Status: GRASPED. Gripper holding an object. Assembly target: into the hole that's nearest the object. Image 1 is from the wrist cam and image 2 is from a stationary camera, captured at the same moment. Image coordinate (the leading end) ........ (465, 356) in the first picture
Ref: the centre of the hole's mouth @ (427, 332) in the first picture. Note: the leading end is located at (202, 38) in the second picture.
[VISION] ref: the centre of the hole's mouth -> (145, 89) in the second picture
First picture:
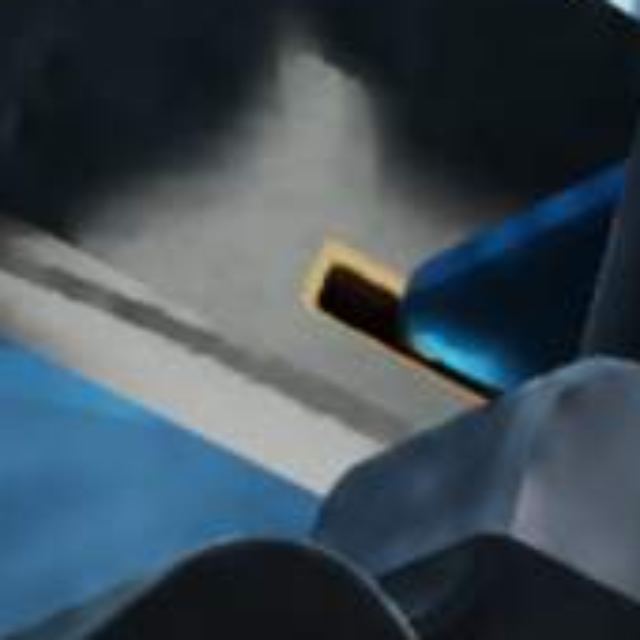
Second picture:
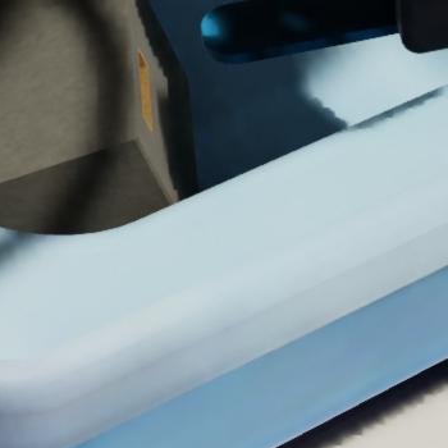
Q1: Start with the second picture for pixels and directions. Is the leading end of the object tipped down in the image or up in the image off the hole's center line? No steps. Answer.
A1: up
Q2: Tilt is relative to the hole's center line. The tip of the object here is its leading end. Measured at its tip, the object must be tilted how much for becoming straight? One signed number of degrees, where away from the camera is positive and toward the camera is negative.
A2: +12°
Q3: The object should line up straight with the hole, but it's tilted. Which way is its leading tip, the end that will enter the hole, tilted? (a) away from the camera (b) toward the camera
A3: b
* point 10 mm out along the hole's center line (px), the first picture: (508, 327)
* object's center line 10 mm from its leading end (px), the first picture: (556, 312)
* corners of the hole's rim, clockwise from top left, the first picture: (337, 245), (535, 355), (513, 415), (313, 307)
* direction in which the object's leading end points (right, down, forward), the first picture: [-0.57, 0.31, 0.76]
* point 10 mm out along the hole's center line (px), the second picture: (196, 72)
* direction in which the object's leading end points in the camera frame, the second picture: [-0.98, 0.18, 0.05]
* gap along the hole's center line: 0.013 m
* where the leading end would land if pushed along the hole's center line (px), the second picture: (136, 60)
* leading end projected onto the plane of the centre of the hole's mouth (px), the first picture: (361, 360)
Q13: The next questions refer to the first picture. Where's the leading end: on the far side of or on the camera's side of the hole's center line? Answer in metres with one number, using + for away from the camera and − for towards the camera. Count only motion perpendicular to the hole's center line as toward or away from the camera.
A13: -0.005
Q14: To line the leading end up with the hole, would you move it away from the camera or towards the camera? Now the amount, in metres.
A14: away, 0.005 m
